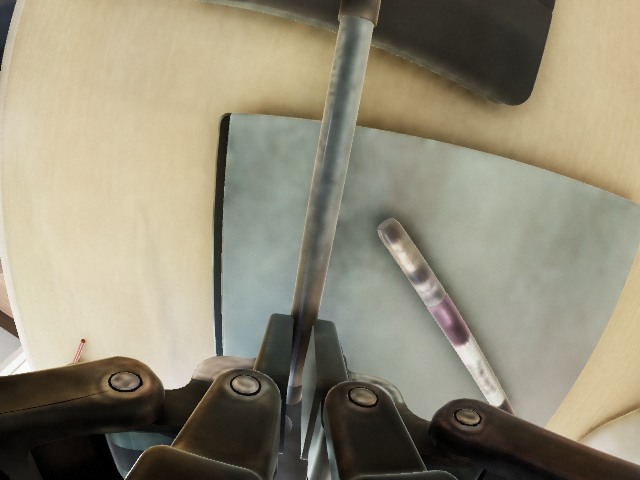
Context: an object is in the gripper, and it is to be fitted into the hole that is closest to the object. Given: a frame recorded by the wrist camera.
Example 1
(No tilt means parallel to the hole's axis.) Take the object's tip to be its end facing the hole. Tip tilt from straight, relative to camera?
13° toward the camera.
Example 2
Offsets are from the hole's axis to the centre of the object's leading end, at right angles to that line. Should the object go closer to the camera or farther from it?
Closer
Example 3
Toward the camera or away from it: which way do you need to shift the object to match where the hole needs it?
Toward
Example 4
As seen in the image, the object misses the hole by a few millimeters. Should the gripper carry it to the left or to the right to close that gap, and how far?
To the left, 5.6 mm
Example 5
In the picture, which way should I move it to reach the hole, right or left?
left
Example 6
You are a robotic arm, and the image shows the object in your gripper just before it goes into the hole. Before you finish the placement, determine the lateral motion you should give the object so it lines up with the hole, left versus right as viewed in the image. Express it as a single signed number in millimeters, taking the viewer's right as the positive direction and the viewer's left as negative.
-5.6 mm
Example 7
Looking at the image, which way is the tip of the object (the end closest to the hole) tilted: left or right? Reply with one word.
left
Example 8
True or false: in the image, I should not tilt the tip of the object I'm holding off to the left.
True
